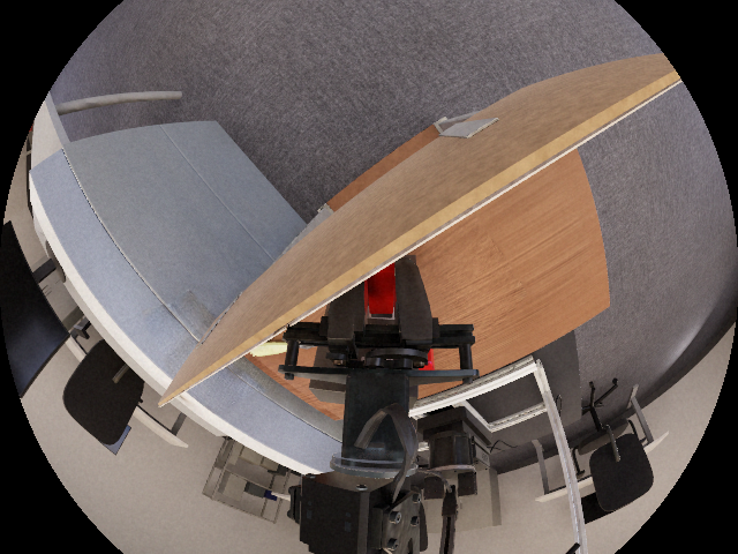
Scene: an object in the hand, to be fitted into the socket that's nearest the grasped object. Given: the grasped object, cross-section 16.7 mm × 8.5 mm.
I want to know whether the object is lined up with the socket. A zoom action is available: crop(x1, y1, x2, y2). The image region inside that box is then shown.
crop(330, 230, 450, 350)
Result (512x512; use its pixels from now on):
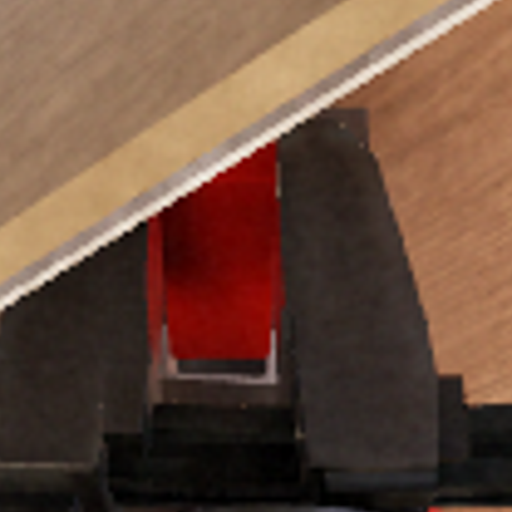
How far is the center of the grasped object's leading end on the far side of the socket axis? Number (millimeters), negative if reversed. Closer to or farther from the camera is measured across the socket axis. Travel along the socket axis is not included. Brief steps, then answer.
Leading end at (220, 338), socket at (219, 353)
Gap along the axis ≈ 11.0 mm
Pushed straight in, it lands at (220, 373)
Its miss has a component of 19.9 px towards the camera
Scale that way ≈ 4.74 px/mm
Offset = 19.9 / 4.74 = 4.2 mm
=> -4.2
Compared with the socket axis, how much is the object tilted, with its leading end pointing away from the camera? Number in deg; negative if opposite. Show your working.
Leading end at (220, 338)
30 mm back along its center line: (217, 235)
If it were straight, that would be at (219, 221)
The difference has a component of 13.5 px towards the camera
At about 5.28 px/mm, that's 13.5 / 5.28 = 2.6 mm
Its back end leans asin(2.6 / 30) = 5° that way, so its leading end points away from the camera
=> +5
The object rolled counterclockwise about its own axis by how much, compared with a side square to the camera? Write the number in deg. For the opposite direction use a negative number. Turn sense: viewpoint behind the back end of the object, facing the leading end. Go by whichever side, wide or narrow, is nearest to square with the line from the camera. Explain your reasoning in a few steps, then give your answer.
Across its leading end, its midline runs from (170, 337) to (269, 338)
Square to the camera, that would run from (170, 339) to (269, 336)
So it's rolled about 2° clockwise
=> -2
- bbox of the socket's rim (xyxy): [168, 329, 269, 377]
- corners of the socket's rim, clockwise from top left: (172, 329), (269, 334), (267, 377), (168, 372)
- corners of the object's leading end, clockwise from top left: (171, 315), (269, 316), (270, 360), (169, 359)
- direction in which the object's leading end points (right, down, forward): [0.05, 0.60, 0.80]
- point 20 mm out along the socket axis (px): (219, 285)
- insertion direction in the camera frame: [0.04, 0.66, 0.75]
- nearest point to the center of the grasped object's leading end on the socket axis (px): (219, 317)
